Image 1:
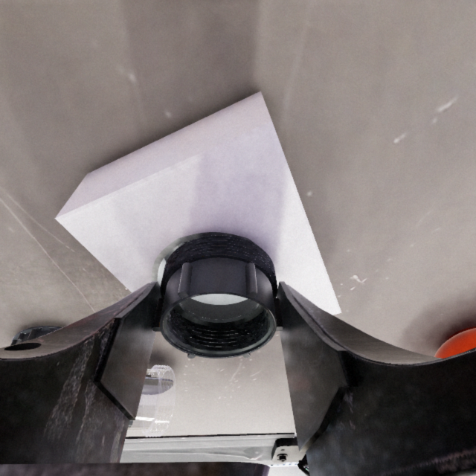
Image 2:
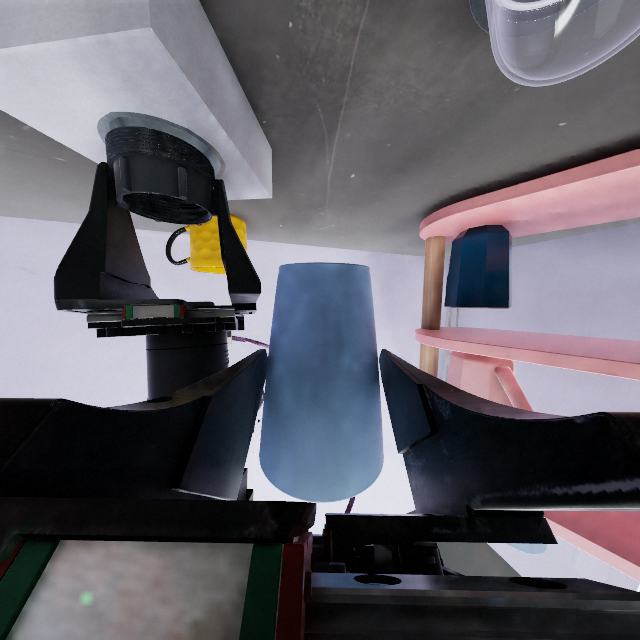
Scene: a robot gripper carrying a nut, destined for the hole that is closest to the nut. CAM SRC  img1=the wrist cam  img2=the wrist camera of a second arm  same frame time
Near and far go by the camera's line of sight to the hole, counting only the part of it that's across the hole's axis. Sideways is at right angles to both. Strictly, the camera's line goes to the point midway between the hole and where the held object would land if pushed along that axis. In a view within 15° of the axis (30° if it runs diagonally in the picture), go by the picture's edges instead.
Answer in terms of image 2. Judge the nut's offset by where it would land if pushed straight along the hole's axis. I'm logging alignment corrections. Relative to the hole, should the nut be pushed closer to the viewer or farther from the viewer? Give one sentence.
It should be pushed closer to the viewer.

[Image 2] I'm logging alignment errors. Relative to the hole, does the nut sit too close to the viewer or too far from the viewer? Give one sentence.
It sits too far from the viewer.

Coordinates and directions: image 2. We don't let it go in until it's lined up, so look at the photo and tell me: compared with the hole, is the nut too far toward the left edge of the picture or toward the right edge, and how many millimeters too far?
Toward the left edge, 2.3 mm

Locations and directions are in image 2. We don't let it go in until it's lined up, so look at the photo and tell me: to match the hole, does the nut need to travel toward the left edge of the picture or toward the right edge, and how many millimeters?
Toward the right edge, 2.3 mm
